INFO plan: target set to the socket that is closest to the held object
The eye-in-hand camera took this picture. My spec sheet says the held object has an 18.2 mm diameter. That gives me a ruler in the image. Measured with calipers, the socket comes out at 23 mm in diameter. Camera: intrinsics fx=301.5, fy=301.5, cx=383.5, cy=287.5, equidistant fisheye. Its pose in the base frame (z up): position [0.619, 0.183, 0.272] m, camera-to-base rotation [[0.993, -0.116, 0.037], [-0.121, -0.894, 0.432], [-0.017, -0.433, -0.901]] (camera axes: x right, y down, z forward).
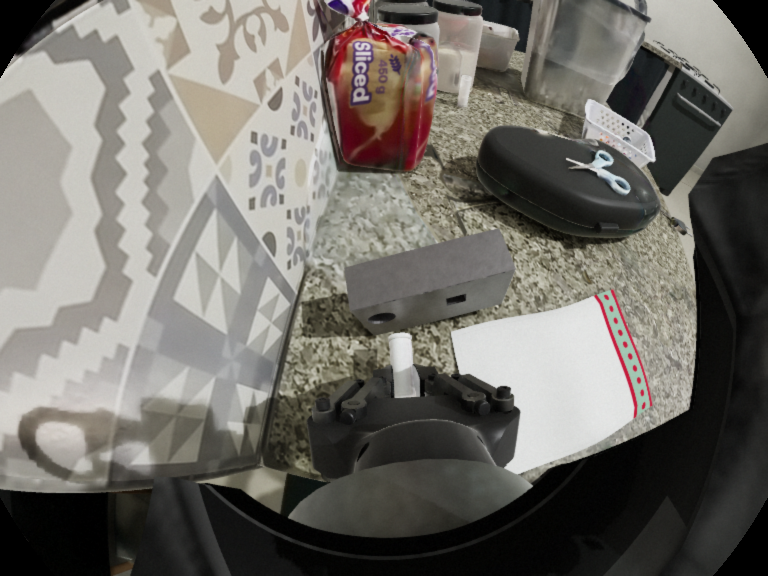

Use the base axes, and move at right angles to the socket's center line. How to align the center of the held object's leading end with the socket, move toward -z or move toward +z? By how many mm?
Hard to tell from this view: probably between 3.0 mm -z and 7.0 mm +z. I'd look again from closer, or from another side.

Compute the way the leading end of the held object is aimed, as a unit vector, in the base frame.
[0.07, 1.00, -0.01]

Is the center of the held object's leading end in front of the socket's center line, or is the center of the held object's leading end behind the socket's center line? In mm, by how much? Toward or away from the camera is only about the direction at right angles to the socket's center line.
Unclear from this view: probably between 0.0 mm and 11.0 mm behind. A closer look or another angle would help.

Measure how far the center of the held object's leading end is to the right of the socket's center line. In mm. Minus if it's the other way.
11.6

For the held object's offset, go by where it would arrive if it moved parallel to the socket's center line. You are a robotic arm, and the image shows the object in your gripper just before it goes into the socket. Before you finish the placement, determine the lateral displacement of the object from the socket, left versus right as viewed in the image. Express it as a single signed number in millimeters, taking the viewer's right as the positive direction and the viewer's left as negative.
+11.6 mm

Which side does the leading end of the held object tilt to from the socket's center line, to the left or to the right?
right

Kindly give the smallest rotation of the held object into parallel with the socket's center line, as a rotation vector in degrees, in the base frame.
[1, 0, 7]

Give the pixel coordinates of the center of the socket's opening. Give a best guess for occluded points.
[381, 318]

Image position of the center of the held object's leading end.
[399, 336]

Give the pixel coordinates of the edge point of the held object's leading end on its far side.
[400, 339]

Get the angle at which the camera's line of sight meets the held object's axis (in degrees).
73°

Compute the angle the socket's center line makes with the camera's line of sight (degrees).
70°

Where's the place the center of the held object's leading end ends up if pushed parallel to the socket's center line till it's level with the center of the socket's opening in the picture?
[395, 317]
